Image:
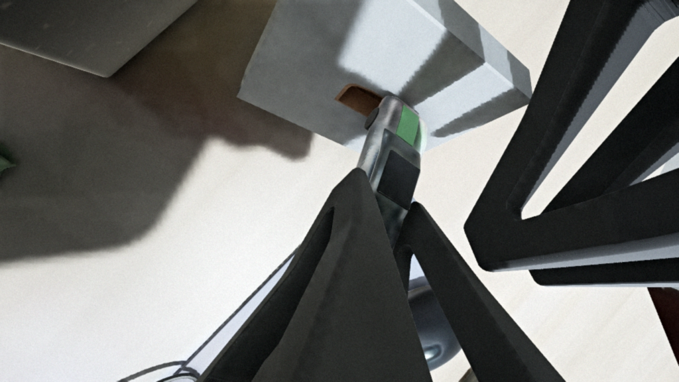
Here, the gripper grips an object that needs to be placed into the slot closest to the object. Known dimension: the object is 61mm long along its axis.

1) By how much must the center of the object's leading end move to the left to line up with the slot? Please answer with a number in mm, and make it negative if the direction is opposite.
13.6

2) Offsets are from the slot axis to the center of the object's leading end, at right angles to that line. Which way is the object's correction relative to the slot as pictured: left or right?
Left

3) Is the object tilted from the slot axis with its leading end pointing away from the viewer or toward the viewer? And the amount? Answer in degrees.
Away, 1 degree

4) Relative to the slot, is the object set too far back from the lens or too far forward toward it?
Too far forward toward the lens, 1.2 mm.
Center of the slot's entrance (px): [371, 106]
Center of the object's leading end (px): [406, 108]
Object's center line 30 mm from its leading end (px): [384, 174]
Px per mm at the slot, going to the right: 2.5
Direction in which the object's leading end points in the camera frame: [0.34, -0.87, 0.35]
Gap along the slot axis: 1.4 mm
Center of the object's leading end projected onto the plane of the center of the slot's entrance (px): [406, 105]
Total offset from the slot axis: 13.7 mm
